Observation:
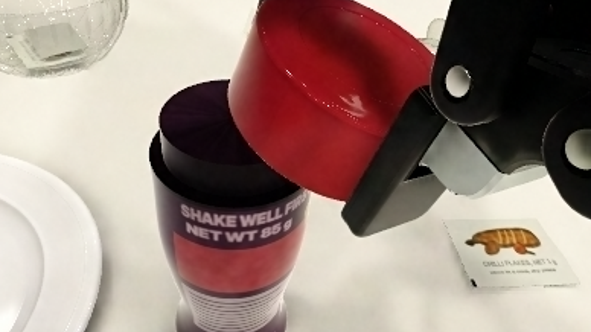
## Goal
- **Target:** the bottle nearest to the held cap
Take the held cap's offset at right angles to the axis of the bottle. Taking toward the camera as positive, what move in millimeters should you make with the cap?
-16.8 mm
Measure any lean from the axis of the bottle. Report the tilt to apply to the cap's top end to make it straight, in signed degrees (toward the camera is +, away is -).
-5.0°
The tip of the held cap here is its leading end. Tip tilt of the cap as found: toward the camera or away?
As found, the tip is tilted 5.0° away from the camera.
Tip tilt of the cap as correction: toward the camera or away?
As correction, the tip should be tilted 5.0° toward the camera.
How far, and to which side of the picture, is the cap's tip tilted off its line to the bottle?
17.2° to the left
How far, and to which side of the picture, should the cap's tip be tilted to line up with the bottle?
17.2° to the right
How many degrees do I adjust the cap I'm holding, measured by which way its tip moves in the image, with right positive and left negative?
17.2°
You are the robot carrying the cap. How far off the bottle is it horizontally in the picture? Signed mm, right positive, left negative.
+23.7 mm
